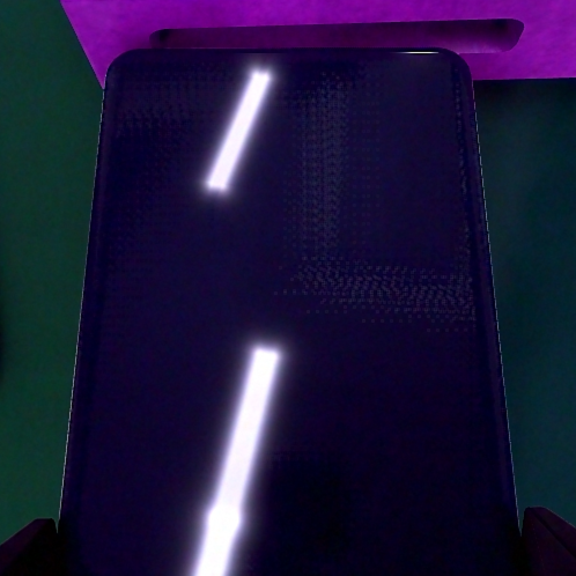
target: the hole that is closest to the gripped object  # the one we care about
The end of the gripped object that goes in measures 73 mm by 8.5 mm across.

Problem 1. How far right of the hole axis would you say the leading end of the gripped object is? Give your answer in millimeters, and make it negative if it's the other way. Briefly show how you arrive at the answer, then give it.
Leading end at (287, 54), hole at (334, 41)
Gap along the axis ≈ 2.8 mm
Pushed straight in, it lands at (287, 43)
Its miss has a component of 46.9 px left
Scale that way ≈ 4.88 px/mm
Offset = 46.9 / 4.88 = 9.6 mm
Final answer: -9.6
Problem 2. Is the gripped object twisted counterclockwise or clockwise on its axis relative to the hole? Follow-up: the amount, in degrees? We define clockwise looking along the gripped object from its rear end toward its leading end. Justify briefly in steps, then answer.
Across its leading end, its midline runs from (123, 55) to (453, 54)
Matched to the hole, that would run from (124, 57) to (453, 52)
So it's rolled about 1° clockwise
Final answer: clockwise, 1 deg
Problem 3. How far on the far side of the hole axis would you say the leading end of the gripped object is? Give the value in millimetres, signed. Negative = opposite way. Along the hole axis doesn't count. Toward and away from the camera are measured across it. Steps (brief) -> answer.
Leading end at (287, 54), hole at (334, 41)
Gap along the axis ≈ 2.8 mm
Pushed straight in, it lands at (287, 43)
Its miss has a component of 0.0 px farther from the camera
Scale that way ≈ 3.0 px/mm
Offset = 0.0 / 3.0 = 0.0 mm
Final answer: 0.0
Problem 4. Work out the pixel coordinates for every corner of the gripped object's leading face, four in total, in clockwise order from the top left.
(118, 43), (458, 41), (448, 66), (127, 67)
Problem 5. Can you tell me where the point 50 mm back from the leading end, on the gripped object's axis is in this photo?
(287, 290)
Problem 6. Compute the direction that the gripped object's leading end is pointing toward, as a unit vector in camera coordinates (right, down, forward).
[0.01, -0.94, 0.34]
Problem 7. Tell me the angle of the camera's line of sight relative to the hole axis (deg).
54 deg
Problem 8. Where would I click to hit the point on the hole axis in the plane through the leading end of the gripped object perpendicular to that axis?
(334, 52)
